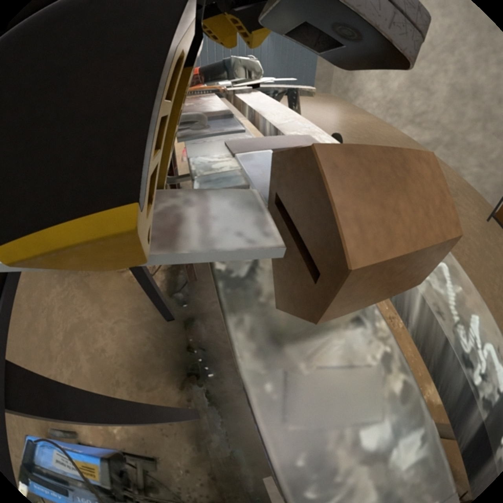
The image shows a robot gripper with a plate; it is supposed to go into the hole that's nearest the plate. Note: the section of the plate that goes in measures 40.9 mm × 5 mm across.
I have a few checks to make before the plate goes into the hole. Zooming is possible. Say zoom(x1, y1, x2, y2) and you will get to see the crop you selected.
zoom(110, 120, 370, 380)
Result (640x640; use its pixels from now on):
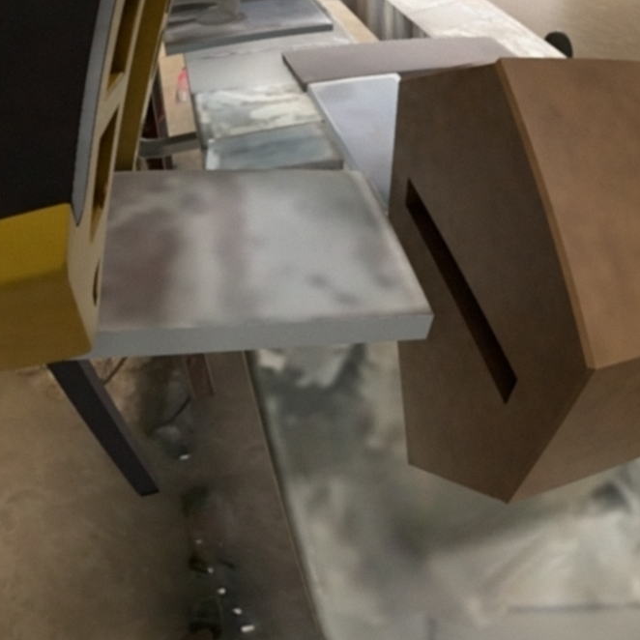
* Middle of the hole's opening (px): (452,275)
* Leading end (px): (393,242)
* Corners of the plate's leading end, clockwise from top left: (365,170), (439,313), (430,339), (361,192)
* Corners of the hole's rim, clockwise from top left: (408,175), (517,379), (505,406), (404,204)
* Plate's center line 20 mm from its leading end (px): (272,243)
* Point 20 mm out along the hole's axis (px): (319,299)
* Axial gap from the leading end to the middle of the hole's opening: 4.7 mm
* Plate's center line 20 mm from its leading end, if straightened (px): (273,262)
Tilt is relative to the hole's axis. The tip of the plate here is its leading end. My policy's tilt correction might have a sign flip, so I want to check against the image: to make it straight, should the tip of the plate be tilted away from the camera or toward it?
The tip should be tilted toward the camera.
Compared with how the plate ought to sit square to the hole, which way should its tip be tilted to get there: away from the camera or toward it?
Toward it
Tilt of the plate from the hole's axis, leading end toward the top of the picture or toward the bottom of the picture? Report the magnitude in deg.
8 degrees down
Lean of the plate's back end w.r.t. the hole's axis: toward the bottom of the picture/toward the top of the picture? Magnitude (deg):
8 degrees up
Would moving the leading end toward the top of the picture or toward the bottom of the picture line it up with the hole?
Down
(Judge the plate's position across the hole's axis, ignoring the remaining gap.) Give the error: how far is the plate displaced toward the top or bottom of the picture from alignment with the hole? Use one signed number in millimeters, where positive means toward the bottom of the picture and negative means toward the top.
-6.6 mm
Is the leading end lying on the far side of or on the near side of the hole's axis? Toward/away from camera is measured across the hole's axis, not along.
Far side
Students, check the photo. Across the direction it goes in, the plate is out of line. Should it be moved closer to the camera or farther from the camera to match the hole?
Closer
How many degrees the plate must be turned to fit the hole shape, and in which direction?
6° clockwise
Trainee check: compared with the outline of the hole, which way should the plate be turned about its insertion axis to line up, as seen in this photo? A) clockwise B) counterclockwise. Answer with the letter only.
A
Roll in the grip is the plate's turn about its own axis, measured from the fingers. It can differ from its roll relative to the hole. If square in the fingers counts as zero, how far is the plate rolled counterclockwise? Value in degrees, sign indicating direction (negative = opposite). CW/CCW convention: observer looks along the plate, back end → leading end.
-7
